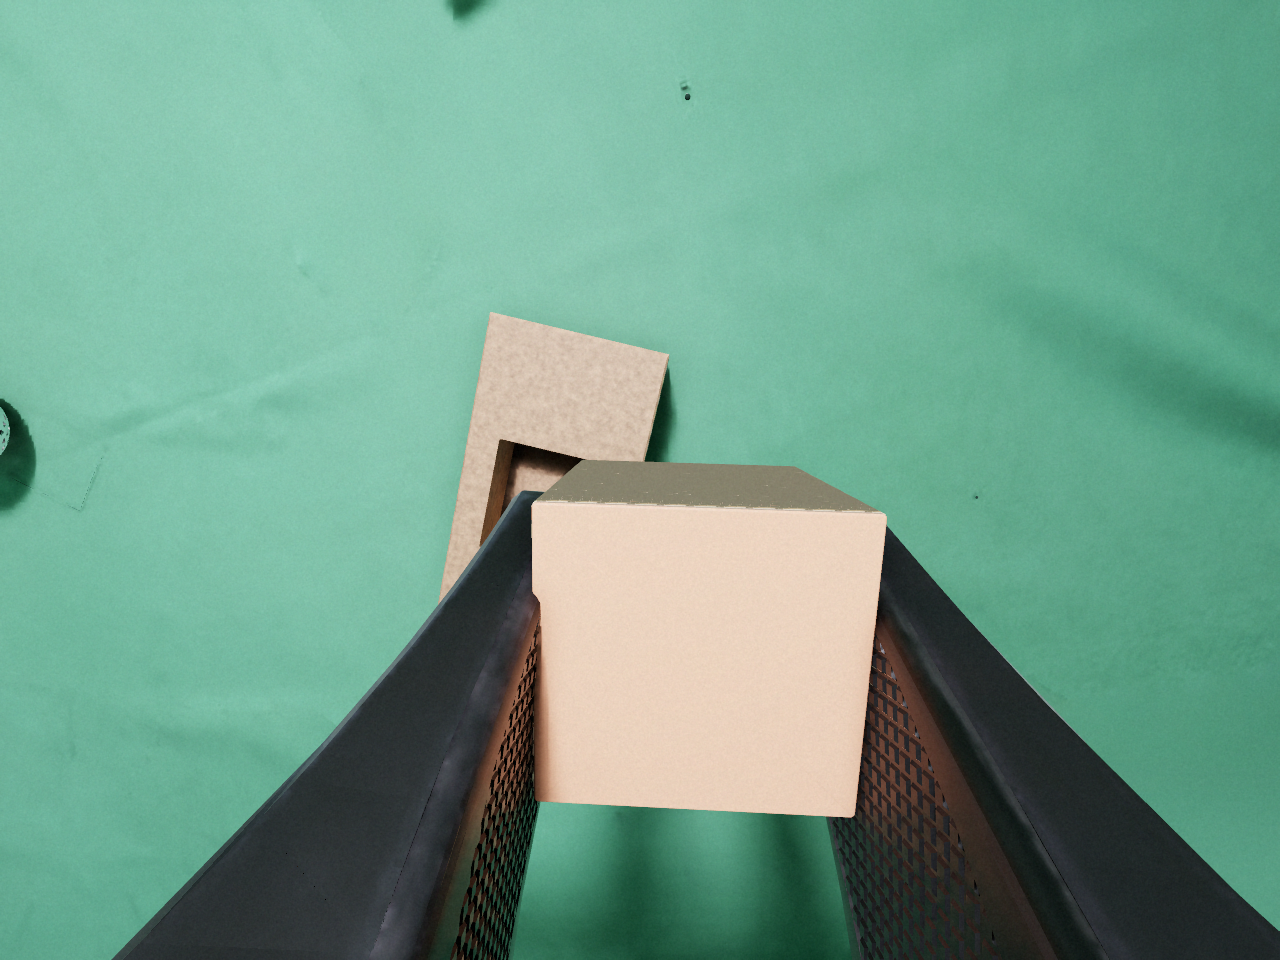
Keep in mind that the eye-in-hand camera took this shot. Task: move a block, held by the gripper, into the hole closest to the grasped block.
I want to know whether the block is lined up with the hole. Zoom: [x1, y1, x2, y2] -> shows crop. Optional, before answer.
[260, 270, 910, 920]
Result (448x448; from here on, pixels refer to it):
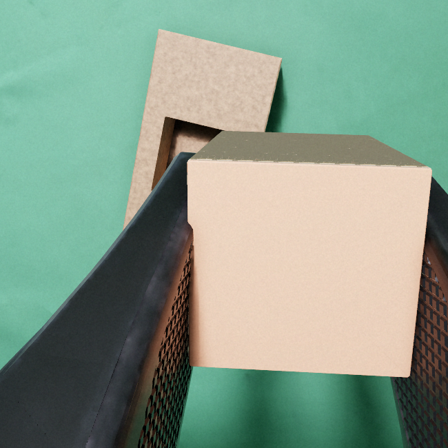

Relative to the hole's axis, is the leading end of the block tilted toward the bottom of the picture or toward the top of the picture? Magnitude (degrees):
0°

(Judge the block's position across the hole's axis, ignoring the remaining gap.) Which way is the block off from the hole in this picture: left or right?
right

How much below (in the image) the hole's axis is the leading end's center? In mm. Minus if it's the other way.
-9

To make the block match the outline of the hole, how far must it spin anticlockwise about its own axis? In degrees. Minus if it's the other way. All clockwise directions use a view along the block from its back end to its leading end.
-12

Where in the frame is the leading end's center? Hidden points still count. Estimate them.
[292, 201]

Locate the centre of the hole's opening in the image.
[197, 163]

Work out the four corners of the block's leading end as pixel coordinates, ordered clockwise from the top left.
[221, 130], [370, 135], [359, 269], [220, 263]

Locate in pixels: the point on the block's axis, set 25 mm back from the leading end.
[300, 257]

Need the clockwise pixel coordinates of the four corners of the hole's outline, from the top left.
[165, 116], [245, 135], [228, 209], [150, 191]

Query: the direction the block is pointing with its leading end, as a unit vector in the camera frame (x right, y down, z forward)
[0.03, -0.16, 0.99]

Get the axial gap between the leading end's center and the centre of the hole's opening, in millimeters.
77 mm

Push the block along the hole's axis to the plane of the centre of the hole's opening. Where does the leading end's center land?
[284, 144]
